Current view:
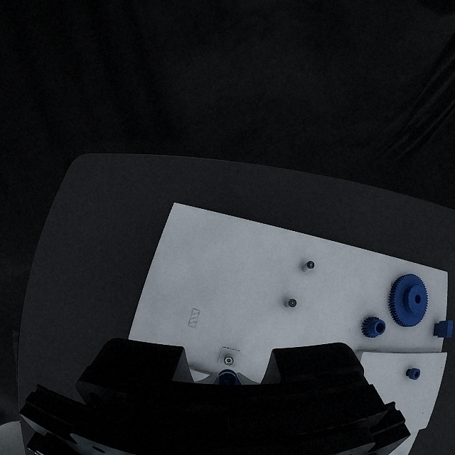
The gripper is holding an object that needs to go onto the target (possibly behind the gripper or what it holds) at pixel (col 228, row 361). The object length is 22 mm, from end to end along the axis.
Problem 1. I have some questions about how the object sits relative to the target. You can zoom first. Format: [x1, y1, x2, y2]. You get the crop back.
[180, 300, 280, 400]
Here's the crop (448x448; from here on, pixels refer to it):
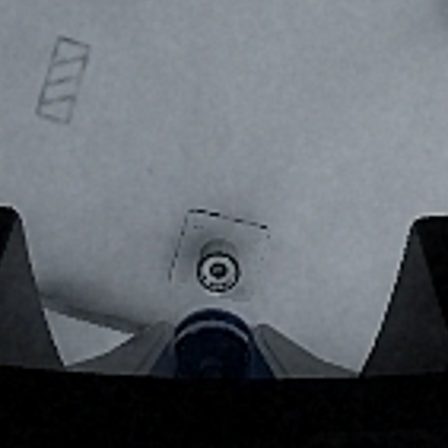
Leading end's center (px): (212, 347)
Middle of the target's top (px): (218, 272)
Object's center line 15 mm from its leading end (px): (212, 366)
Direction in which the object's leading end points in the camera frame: [0.00, 0.45, 0.90]
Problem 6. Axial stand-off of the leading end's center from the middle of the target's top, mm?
Hard to tell when looking along the axis: probably 29 to 51 mm. A side view would help.
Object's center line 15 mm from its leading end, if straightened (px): (210, 375)
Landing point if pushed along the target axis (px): (215, 301)
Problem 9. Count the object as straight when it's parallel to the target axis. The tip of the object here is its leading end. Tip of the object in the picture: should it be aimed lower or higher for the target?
higher
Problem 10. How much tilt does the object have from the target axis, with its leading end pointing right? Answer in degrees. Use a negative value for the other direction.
-1
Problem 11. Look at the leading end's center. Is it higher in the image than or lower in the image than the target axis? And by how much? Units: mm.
6.1 mm lower
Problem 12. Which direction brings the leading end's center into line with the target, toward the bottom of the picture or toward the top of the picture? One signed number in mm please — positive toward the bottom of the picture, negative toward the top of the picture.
-6.1
